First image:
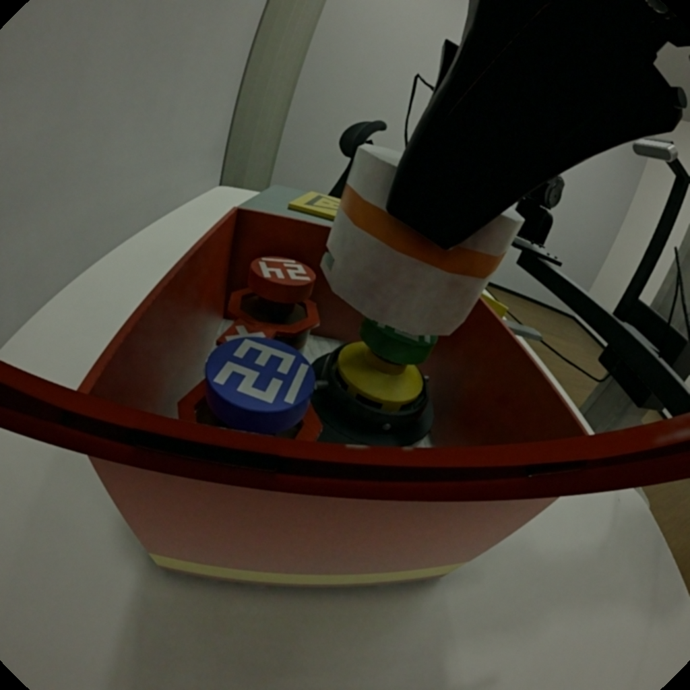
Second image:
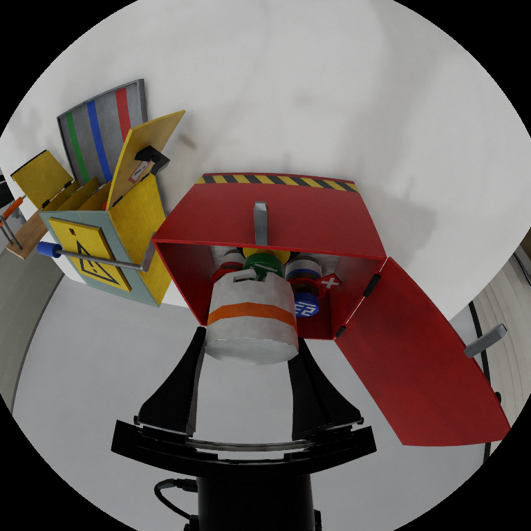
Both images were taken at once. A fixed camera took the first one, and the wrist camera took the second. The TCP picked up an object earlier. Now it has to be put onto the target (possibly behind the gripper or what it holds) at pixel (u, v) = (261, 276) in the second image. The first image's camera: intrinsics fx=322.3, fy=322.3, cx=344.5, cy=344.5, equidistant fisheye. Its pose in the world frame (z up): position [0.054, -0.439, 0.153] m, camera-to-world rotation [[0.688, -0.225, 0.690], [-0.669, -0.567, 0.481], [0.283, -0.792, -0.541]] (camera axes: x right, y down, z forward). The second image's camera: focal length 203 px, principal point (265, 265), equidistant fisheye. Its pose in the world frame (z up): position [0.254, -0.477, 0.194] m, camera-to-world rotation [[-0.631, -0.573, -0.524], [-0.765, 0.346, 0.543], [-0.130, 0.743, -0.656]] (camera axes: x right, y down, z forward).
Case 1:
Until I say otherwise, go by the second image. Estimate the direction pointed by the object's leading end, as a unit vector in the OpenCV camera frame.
[-0.01, -0.75, 0.66]
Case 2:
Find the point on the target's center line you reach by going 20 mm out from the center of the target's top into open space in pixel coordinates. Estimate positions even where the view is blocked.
(258, 297)
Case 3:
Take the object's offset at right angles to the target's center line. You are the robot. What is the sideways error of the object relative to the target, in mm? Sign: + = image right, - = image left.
-4.2 mm
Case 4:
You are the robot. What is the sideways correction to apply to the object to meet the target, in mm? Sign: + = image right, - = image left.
+4.2 mm
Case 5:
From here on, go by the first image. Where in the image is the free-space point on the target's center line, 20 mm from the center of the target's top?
(420, 280)
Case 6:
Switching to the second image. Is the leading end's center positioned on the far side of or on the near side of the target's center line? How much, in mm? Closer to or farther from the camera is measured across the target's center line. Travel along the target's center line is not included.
far side, 8.1 mm
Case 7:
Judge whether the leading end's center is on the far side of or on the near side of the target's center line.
far side
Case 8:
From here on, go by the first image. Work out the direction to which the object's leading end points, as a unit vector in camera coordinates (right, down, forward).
[-0.29, 0.71, 0.65]
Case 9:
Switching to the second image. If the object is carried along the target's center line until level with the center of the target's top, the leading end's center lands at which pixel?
(255, 281)
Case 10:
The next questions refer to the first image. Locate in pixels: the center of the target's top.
(402, 322)
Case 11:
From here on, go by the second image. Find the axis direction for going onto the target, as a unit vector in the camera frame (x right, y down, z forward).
[0.13, -0.74, 0.66]
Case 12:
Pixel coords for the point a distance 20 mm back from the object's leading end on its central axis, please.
(252, 317)
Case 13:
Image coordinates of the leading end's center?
(252, 295)
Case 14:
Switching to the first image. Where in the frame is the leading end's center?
(395, 283)
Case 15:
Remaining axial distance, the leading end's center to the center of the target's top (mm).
13.9 mm
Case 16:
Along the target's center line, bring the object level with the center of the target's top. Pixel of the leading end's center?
(384, 312)
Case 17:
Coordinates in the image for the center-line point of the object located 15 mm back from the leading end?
(409, 253)
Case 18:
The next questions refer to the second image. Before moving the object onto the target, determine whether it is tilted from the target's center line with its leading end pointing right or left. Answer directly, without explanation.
left
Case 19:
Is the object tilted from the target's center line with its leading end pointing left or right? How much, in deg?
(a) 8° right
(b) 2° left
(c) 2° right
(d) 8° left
d
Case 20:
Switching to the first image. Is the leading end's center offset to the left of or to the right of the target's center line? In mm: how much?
left, 8.9 mm
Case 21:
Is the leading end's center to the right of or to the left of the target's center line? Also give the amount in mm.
left, 8.9 mm
